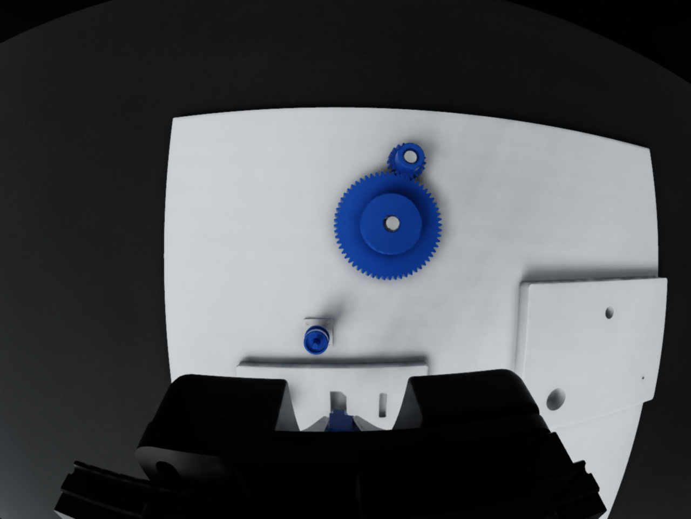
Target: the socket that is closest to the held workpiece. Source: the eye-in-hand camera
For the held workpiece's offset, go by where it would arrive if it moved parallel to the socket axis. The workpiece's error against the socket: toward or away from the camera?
Toward
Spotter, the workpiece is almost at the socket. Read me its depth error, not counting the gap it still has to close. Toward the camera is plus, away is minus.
+2.4 mm
